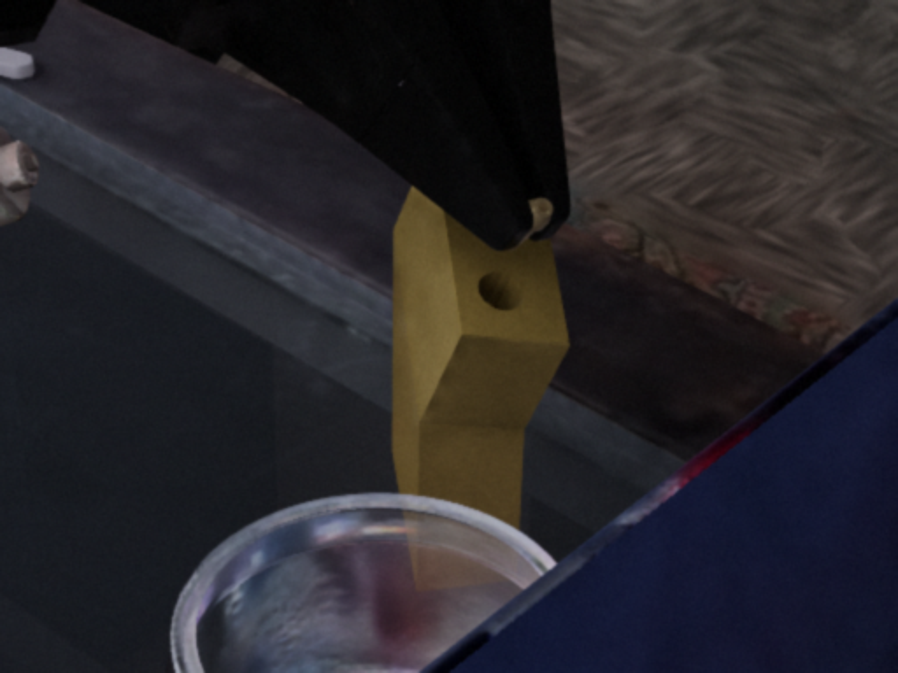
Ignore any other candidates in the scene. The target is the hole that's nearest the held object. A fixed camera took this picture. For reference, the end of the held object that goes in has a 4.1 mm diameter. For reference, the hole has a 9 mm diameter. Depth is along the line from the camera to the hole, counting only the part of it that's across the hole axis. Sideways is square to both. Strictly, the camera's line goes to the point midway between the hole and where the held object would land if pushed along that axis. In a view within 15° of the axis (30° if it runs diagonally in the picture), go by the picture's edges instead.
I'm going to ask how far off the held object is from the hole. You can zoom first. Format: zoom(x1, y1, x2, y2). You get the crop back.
zoom(370, 120, 640, 390)
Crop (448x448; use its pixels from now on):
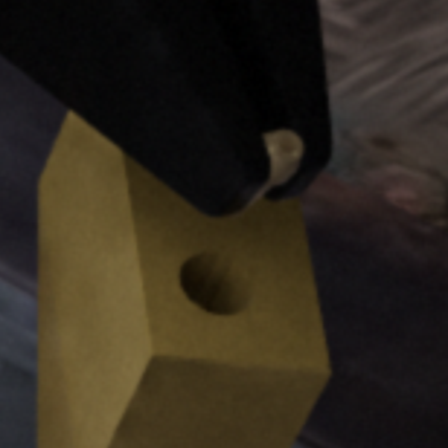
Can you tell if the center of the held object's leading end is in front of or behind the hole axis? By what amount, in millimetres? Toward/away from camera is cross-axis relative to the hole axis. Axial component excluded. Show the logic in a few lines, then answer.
Leading end at [226, 202], hole at [217, 284]
Gap along the axis ≈ 17.2 mm
Pushed straight in, it lands at [181, 295]
Its miss has a component of 26.2 px toward the viewer
Scale that way ≈ 6.44 px/mm
Offset = 26.2 / 6.44 = 4.1 mm
=> in front, 4.1 mm
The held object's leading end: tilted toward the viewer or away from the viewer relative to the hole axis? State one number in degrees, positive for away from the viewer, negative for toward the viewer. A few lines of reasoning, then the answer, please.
Leading end at [226, 202]
10 mm back along its center line: [265, 165]
If it were straight, that would be at [253, 145]
The difference has a component of 10.8 px toward the viewer
At about 6.55 px/mm, that's 10.8 / 6.55 = 1.6 mm
Its rear end leans asin(1.6 / 10) = 9° that way, so its leading end points away from the viewer
=> 9
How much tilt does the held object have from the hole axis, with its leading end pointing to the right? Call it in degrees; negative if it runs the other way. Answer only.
-12
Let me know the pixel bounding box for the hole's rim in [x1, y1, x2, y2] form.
[179, 252, 254, 315]
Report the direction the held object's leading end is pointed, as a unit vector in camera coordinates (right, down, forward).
[-0.40, 0.37, 0.84]
